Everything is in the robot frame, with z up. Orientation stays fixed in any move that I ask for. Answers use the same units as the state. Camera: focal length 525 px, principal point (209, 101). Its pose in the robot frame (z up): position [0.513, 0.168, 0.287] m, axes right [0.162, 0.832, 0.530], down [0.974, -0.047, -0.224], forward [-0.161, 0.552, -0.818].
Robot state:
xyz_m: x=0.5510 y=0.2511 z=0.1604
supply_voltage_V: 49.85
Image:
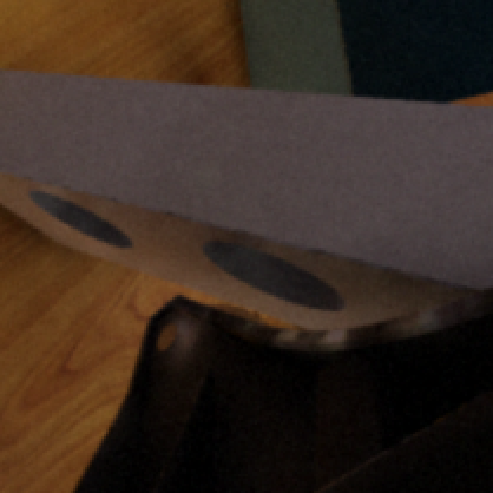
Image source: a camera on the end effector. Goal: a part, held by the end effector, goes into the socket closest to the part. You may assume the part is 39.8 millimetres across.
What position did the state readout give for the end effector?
x=0.5510 y=0.2511 z=0.1604

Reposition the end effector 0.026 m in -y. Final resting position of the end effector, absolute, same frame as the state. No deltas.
x=0.5510 y=0.2251 z=0.1604
